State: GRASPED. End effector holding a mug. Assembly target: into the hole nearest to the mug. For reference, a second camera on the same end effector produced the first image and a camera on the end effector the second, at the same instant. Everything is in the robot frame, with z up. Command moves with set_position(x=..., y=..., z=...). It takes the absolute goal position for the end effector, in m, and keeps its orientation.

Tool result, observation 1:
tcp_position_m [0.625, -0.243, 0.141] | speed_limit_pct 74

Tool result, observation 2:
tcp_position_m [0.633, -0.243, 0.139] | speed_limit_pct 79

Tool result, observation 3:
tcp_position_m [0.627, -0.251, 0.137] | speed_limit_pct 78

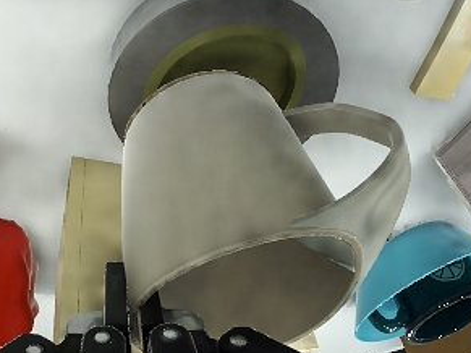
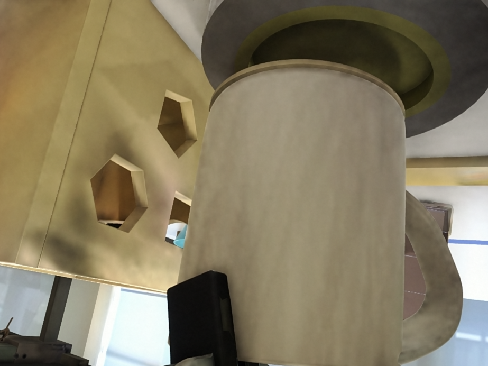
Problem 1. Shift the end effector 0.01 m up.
set_position(x=0.627, y=-0.251, z=0.147)

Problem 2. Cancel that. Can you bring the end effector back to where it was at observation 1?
set_position(x=0.625, y=-0.243, z=0.141)

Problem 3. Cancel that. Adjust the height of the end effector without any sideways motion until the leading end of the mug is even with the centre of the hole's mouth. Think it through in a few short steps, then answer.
Now at [0.627, -0.251, 0.137]
Move by [0.000, 0.000, -0.029]
x: 0.627 + 0.000 = 0.627
y: -0.251 + 0.000 = -0.251
z: 0.137 - 0.029 = 0.108
So: set_position(x=0.627, y=-0.251, z=0.108)
